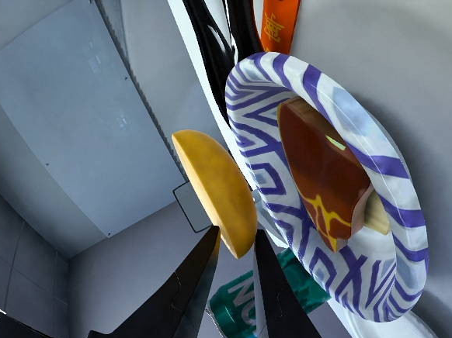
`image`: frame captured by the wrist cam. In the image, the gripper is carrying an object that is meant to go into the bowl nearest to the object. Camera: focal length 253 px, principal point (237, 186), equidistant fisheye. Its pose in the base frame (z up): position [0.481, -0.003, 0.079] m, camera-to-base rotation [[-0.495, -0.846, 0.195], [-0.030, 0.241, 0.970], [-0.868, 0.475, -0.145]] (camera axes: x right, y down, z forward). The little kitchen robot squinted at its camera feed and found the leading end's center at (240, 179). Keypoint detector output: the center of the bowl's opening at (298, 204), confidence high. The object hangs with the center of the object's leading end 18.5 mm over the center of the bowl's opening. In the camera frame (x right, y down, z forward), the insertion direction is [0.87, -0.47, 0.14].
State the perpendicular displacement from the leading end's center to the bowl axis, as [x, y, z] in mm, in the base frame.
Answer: [-27.4, -4.8, 0.0]
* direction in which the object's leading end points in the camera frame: [0.86, -0.46, 0.21]
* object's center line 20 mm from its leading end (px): (206, 196)
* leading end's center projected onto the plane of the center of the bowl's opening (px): (269, 163)
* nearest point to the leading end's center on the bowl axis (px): (268, 223)
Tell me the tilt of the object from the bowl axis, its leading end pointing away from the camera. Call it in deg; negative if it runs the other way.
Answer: 4
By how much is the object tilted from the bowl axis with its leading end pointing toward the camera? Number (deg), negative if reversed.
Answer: -4
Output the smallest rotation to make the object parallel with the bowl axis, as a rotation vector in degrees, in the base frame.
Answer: [-4, 0, 0]
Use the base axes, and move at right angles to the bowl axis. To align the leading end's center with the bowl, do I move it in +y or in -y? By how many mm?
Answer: -y, 4.8 mm
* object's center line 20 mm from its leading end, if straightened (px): (206, 197)
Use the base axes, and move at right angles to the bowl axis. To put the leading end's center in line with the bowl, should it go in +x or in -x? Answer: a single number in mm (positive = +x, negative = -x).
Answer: -27.4
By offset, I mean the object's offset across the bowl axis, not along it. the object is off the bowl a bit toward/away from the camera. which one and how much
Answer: away, 7.9 mm
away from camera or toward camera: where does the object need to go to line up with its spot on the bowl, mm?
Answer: toward camera, 7.9 mm
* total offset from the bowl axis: 27.8 mm
